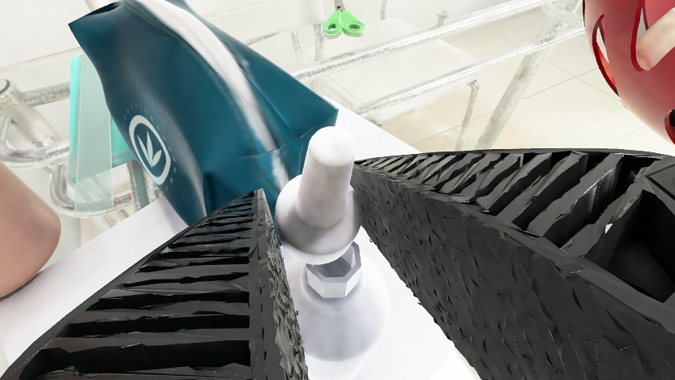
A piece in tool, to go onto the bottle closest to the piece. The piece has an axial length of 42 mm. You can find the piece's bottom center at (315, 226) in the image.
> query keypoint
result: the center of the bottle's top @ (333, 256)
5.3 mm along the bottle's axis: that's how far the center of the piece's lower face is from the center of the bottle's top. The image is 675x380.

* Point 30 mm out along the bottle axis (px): (336, 183)

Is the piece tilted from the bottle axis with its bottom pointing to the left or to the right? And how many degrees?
5 degrees left

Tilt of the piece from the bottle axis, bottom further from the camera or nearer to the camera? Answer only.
Further

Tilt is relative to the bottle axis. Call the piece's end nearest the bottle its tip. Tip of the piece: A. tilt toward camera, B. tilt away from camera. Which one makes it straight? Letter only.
A
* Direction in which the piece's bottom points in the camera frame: [-0.02, 0.36, 0.93]
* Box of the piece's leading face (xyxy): [277, 190, 353, 265]
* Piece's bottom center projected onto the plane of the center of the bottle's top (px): (316, 236)
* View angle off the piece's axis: 15 degrees
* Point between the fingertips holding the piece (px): (304, 193)

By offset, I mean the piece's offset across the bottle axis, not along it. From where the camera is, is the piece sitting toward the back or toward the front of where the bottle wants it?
back

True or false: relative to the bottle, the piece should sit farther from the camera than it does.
False
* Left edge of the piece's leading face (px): (277, 225)
